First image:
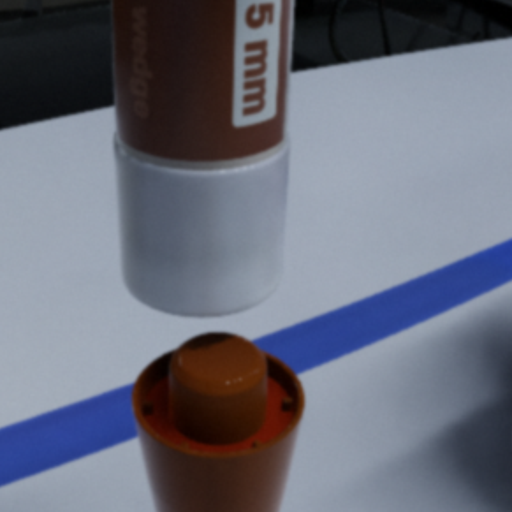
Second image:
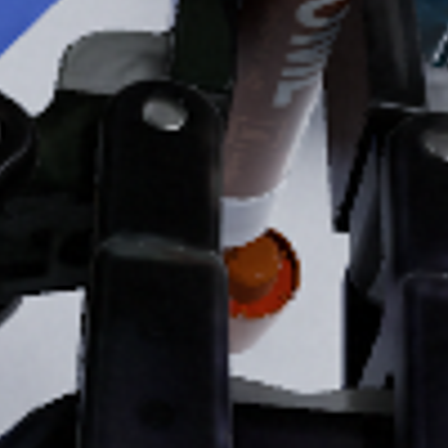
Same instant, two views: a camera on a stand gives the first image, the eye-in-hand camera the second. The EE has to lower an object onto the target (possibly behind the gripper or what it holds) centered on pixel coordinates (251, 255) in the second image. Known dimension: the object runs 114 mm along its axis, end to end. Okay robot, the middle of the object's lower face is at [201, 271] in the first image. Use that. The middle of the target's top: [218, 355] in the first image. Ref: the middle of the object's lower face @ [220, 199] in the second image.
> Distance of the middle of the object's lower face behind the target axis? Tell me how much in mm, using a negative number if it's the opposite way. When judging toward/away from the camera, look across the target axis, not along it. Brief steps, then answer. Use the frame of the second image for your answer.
The second image: bottom at [220, 199], target at [251, 255]
The first image: bottom at [201, 271], target at [218, 355]
Let g be the gap along the axis, d the offset away from the second image's camera, and s the offset to the right in the second image
s ≈ -7.7 mm
In the second image it looks 6.8 mm out along the axis: 0.45 g + 0.89 d + 0.03 s = 6.8
In the first image it looks 9.4 mm out along the axis: 0.78 g + 0.47 d - 0.42 s = 9.4
Solving: g = 4.5 mm, d = 5.6 mm
Final answer: 5.6

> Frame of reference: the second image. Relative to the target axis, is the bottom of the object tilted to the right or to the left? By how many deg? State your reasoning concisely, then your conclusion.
Bottom at [220, 199]
50 mm back along its center line: [273, 31]
If it were straight, that would be at [272, 30]
The difference has a component of 1.3 px to the right
At about 7.46 px/mm, that's 1.3 / 7.46 = 0.2 mm
Its back end leans asin(0.2 / 50) = 0° that way
Final answer: 0°

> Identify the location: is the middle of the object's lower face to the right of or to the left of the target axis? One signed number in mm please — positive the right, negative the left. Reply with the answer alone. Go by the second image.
-7.7
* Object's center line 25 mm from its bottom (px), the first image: [202, 54]
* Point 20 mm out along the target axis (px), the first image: [220, 184]
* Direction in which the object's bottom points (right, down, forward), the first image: [-0.03, 0.87, 0.49]
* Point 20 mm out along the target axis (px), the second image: [271, 200]
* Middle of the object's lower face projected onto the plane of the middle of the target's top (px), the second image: [216, 211]
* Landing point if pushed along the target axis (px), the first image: [201, 303]

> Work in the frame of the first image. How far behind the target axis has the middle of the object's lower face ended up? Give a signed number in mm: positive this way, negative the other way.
9.4

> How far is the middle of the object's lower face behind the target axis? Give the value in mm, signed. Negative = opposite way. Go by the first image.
9.4
